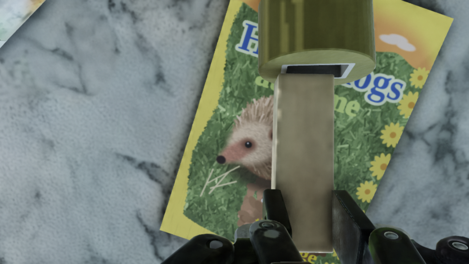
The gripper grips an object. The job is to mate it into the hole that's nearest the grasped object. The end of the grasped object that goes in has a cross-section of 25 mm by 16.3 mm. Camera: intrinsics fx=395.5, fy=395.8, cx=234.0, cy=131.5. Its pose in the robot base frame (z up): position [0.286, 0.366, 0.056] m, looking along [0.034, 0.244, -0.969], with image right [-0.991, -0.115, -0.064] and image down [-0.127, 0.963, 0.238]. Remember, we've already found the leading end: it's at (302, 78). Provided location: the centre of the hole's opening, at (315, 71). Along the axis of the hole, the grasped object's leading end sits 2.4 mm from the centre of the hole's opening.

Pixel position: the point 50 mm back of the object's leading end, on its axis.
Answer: (304, 188)
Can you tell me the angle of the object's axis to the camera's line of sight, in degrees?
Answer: 73°
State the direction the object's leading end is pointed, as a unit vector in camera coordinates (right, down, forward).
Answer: [0.02, -0.99, 0.17]
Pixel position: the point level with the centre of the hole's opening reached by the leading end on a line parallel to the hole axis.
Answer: (302, 73)
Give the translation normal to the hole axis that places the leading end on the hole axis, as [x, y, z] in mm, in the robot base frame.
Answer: [-5.2, -1.8, 2.4]
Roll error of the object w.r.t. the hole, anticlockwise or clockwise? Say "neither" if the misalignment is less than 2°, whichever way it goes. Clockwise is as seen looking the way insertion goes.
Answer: Clockwise
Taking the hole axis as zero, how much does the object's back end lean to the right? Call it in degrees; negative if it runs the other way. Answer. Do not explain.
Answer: 0
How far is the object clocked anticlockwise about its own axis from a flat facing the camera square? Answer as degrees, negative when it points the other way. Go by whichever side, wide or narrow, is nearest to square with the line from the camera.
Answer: -12
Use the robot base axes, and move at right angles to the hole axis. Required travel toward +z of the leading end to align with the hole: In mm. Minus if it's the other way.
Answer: 2
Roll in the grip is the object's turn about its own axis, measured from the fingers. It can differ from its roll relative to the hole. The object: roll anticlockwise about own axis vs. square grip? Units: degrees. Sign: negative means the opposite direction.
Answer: -1
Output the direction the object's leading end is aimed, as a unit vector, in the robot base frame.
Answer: [0.11, -0.91, -0.40]
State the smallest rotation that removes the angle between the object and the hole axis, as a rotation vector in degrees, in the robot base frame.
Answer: [0, 0, 0]
